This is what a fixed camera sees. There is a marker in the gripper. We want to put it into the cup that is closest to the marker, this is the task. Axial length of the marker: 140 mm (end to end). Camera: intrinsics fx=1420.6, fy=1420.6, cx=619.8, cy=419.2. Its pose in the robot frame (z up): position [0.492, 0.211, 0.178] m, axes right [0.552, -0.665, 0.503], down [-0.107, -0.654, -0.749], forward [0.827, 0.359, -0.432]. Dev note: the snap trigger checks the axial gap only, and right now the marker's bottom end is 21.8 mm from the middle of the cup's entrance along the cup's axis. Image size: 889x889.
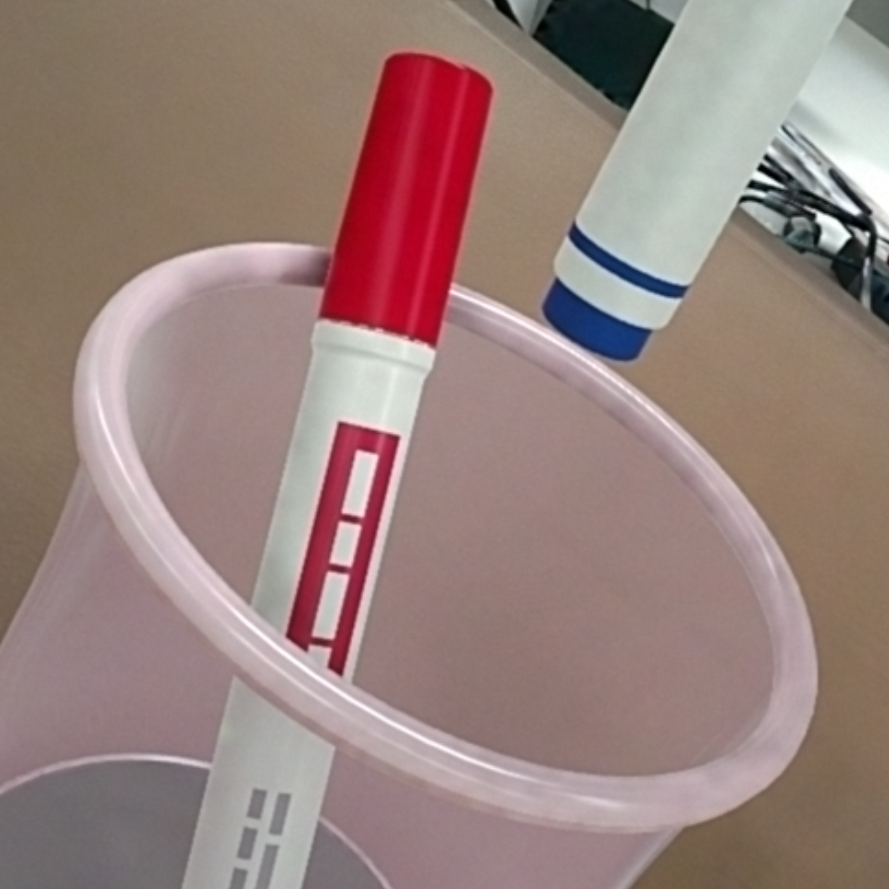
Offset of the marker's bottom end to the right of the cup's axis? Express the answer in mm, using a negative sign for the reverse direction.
1

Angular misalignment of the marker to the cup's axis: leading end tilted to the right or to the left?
right

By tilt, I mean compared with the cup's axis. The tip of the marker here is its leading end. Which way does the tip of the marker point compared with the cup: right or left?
Right

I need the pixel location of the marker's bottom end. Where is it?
(588, 333)

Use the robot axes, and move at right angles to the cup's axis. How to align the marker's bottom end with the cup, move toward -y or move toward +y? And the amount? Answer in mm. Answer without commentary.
+y, 1 mm

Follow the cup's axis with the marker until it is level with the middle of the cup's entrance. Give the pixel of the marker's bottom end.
(491, 486)

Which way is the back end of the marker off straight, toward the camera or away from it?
Away from the camera, by 8°.

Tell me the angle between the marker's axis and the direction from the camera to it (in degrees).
74°

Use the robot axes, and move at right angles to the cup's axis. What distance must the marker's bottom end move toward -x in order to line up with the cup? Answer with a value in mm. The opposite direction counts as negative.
-1

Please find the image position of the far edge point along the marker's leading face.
(596, 321)

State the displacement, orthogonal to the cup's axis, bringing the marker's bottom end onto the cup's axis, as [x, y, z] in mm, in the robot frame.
[0.9, 1.1, 0.0]

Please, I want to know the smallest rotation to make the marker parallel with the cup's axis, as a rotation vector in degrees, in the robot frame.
[7, -5, 0]

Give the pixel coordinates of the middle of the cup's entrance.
(489, 479)

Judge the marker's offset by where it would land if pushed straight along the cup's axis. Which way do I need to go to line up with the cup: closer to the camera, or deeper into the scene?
Deeper into the scene.

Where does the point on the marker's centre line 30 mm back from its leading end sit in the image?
(730, 73)

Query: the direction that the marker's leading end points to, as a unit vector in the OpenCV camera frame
[-0.47, 0.83, 0.31]

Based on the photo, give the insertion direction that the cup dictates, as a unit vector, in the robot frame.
[0.00, 0.00, -1.00]
